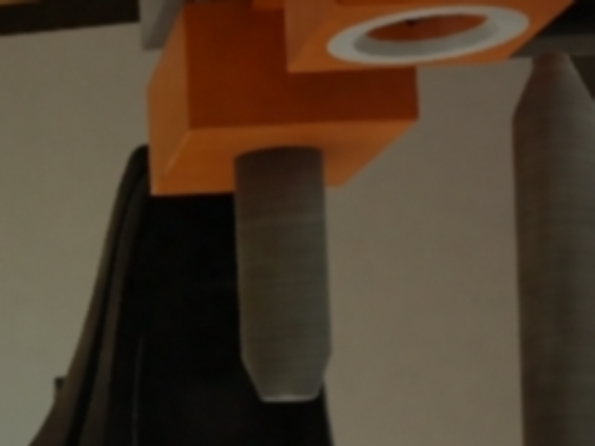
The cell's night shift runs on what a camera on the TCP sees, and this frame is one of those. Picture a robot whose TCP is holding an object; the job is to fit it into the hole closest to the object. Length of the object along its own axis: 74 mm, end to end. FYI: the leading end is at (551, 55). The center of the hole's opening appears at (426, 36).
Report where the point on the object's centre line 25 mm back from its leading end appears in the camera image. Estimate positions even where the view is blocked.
(564, 370)
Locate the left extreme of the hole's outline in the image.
(358, 45)
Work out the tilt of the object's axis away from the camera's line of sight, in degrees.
61.7°
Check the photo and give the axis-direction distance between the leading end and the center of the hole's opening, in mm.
3 mm
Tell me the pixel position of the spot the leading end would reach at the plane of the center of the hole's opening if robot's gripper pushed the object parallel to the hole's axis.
(549, 16)
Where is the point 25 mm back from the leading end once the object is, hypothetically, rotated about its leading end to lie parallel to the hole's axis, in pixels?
(567, 385)
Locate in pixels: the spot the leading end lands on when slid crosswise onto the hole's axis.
(427, 73)
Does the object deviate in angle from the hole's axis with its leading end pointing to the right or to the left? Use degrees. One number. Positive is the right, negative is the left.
0.8
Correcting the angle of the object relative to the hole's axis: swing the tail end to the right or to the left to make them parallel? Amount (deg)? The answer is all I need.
right, 0.8°
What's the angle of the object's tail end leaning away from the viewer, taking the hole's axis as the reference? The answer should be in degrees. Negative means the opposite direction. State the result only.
-14.2
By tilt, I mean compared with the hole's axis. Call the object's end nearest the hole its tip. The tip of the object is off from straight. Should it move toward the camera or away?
toward
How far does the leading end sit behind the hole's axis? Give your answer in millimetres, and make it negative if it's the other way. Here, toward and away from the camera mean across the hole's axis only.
-1
